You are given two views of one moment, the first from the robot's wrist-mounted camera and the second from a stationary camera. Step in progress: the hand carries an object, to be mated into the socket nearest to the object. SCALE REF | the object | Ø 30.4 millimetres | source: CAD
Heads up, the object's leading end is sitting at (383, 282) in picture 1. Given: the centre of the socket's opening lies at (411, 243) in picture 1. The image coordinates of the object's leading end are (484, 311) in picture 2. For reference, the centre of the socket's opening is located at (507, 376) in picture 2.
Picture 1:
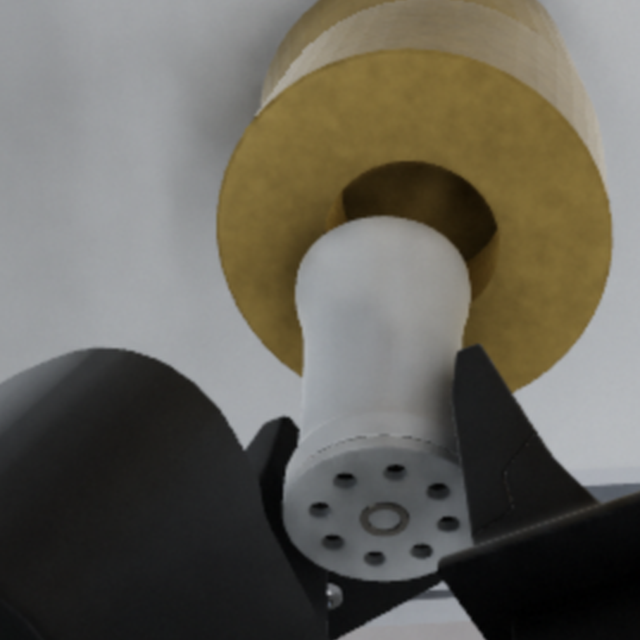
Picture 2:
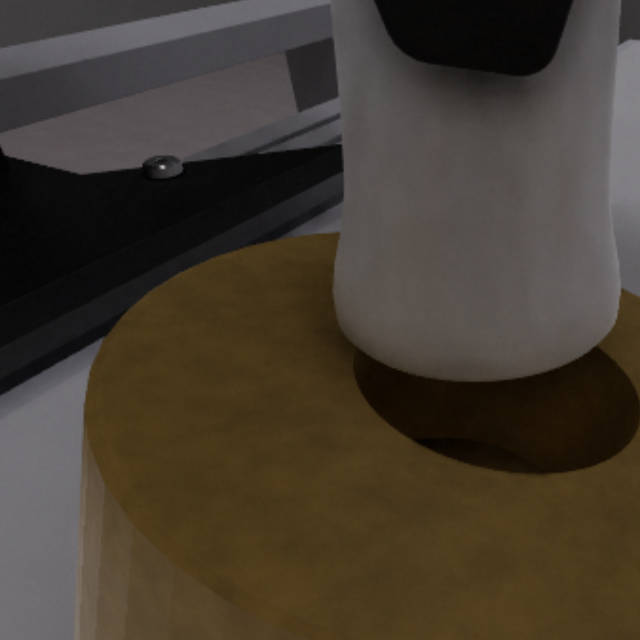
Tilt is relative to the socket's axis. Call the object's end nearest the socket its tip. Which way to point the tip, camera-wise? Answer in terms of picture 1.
Away from the camera.

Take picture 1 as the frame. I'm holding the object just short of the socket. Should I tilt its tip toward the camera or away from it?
Away from the camera.
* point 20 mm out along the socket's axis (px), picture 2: (558, 212)
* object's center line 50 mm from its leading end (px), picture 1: (384, 491)

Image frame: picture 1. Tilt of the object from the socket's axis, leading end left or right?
left

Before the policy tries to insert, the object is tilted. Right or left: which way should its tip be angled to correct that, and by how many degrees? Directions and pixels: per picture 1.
Right, 9.1 degrees
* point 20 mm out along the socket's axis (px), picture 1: (399, 292)
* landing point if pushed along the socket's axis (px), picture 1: (385, 273)

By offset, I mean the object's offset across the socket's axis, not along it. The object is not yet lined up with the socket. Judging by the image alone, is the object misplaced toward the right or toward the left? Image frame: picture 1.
Toward the left
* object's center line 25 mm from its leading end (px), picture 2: (483, 90)

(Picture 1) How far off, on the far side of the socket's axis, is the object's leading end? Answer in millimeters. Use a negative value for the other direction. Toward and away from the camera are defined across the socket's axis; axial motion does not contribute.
7

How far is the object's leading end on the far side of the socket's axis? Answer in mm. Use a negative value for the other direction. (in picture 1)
7
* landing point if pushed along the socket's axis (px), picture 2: (476, 338)

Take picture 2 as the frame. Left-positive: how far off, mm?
4 mm

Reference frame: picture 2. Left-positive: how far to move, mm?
-4 mm
